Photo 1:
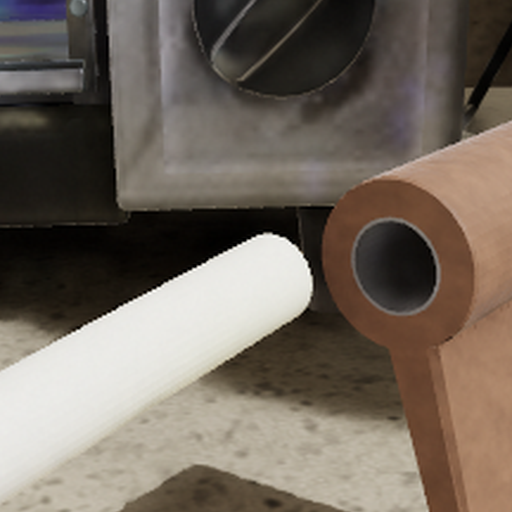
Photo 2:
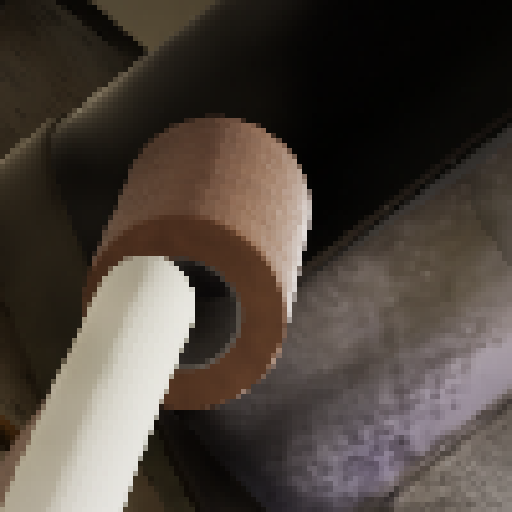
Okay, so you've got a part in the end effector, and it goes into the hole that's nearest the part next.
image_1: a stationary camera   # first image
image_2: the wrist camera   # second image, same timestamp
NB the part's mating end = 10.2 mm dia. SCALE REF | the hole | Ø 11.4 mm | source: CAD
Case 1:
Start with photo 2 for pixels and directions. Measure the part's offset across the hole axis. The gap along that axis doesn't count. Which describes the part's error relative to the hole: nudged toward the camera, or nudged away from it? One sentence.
It's nudged toward the camera.

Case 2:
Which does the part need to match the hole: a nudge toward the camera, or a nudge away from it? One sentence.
It needs a nudge away from the camera.

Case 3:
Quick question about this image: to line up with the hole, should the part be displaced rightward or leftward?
It should be displaced rightward.

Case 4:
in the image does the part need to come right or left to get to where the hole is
right

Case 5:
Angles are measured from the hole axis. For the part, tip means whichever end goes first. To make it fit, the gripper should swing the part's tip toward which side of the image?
Left

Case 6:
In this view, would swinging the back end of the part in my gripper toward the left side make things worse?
Yes

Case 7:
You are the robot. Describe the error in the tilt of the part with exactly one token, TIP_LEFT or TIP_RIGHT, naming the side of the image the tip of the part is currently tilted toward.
TIP_RIGHT

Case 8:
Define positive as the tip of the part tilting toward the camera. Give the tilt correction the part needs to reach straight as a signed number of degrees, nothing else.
-3.0

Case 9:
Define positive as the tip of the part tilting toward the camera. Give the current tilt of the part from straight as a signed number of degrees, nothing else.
3.0

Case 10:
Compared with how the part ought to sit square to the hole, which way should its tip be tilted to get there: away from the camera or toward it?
Away from the camera
